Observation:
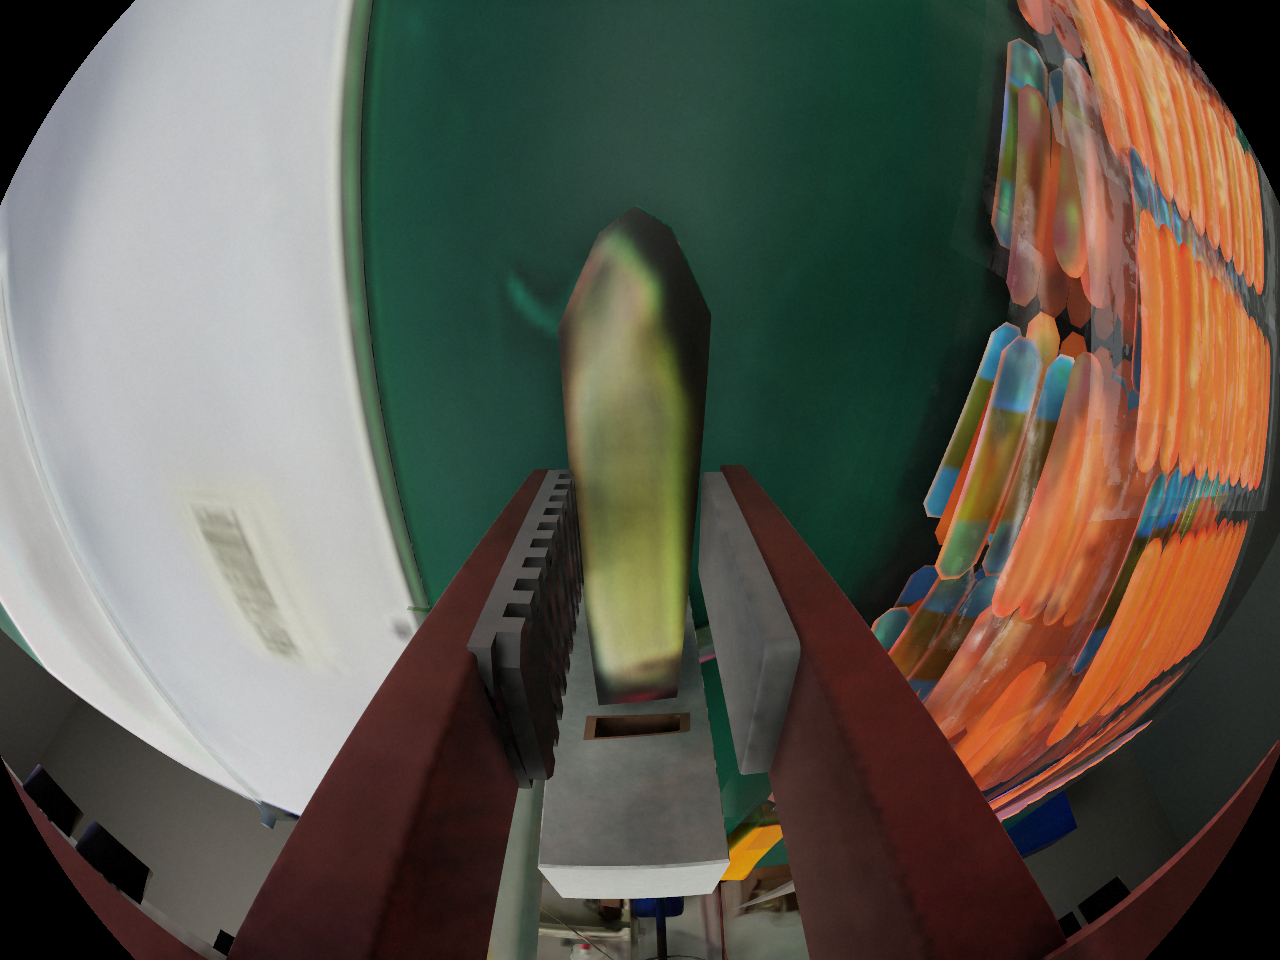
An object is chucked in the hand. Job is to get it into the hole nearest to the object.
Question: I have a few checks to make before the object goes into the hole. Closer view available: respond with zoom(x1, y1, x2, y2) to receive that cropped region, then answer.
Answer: zoom(420, 430, 790, 800)
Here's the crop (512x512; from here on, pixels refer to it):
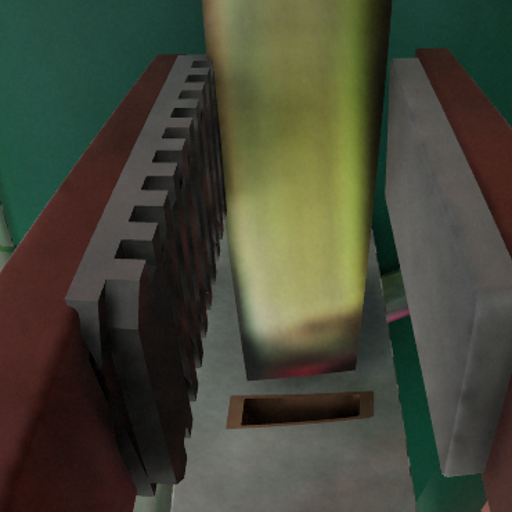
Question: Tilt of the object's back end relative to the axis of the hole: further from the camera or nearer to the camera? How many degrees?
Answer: nearer, 0.9 degrees
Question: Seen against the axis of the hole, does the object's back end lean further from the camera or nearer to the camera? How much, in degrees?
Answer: nearer, 0.9 degrees
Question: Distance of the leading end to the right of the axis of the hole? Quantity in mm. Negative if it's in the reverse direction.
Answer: 0.3
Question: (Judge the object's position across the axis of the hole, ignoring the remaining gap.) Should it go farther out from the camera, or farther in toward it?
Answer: Farther in toward the camera, 5.3 mm.
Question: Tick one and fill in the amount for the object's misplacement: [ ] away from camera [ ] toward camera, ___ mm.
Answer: Away from camera, 5.3 mm
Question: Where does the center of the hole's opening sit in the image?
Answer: (301, 410)
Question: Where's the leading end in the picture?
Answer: (302, 368)
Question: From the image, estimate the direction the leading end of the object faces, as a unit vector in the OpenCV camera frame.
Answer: [0.01, 0.86, 0.51]
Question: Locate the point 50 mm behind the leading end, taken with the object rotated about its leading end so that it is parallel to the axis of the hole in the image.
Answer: (296, 118)
